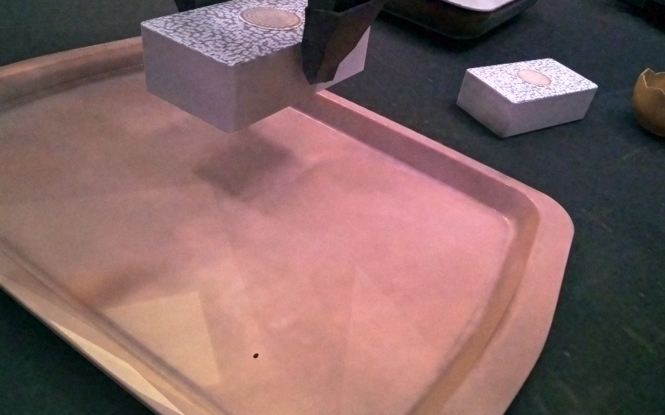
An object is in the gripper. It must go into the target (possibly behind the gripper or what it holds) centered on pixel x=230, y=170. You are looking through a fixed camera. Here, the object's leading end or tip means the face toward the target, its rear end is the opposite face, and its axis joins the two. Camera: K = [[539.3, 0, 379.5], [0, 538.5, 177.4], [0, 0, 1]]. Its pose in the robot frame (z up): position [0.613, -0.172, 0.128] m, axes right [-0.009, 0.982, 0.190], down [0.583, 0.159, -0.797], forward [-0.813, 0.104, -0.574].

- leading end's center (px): (266, 78)
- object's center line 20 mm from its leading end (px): (269, 21)
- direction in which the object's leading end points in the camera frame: [-0.17, 0.81, 0.56]
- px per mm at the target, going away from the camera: 1.7
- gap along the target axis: 31 mm
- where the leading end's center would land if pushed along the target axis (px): (260, 153)
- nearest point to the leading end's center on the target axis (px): (233, 92)

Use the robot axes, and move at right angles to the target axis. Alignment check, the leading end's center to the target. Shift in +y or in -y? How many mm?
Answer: -y, 8 mm

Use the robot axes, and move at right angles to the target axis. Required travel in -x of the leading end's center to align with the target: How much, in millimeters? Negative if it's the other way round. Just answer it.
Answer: -14

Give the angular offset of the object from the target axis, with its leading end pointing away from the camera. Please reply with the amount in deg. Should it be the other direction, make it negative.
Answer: -1.0

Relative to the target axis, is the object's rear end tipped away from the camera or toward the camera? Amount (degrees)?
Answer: away, 1.0 deg

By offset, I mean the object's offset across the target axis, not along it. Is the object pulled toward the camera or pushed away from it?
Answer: pushed

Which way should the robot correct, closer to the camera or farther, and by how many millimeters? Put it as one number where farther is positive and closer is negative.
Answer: -12 mm

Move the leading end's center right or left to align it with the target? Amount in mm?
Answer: left, 10 mm

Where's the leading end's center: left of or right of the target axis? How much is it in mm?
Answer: right, 10 mm

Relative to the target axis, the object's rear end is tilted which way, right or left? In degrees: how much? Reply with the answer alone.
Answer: left, 1.3 deg

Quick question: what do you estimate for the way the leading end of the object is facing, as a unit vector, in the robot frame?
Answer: [0.01, 0.03, -1.00]

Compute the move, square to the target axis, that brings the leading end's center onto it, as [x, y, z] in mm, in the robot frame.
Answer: [13.5, -8.1, 0.0]

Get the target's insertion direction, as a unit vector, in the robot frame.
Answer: [0.00, 0.00, -1.00]
